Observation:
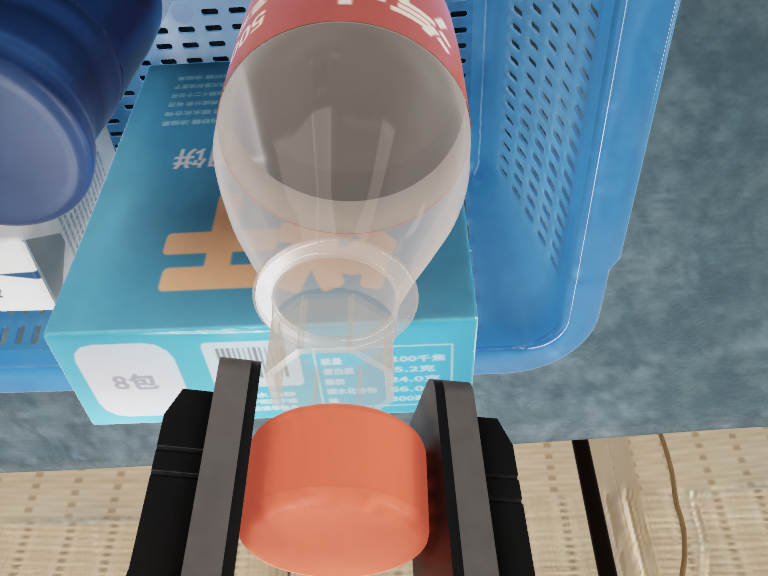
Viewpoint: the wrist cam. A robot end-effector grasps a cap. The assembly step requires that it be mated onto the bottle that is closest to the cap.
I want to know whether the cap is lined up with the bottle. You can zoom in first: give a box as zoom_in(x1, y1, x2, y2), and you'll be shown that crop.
zoom_in(190, 210, 540, 560)
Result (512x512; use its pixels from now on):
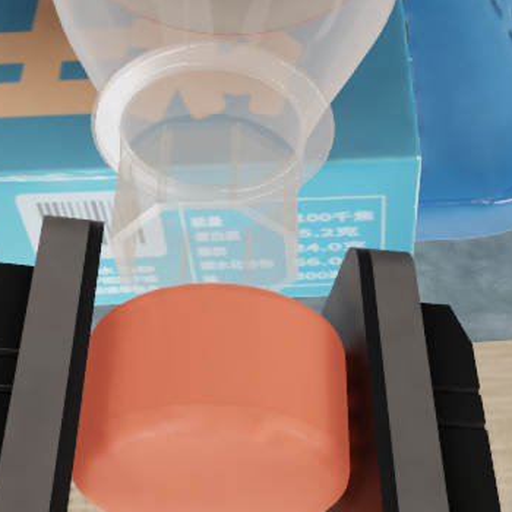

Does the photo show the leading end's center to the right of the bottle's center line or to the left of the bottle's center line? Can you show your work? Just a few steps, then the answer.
Leading end at (216, 348), bottle at (205, 260)
Gap along the axis ≈ 12.4 mm
Pushed straight on, it lands at (220, 260)
Its miss has a component of 15.2 px to the right
Scale that way ≈ 8.17 px/mm
Offset = 15.2 / 8.17 = 1.9 mm
So: Right

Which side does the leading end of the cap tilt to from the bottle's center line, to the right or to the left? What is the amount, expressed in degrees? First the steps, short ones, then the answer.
Leading end at (216, 348)
10 mm back along its center line: (212, 429)
If it were straight, that would be at (213, 428)
The difference has a component of 0.3 px to the left
At about 9.23 px/mm, that's 0.3 / 9.23 = 0.0 mm
Its back end leans asin(0.0 / 10) = 0° that way
So: 0°
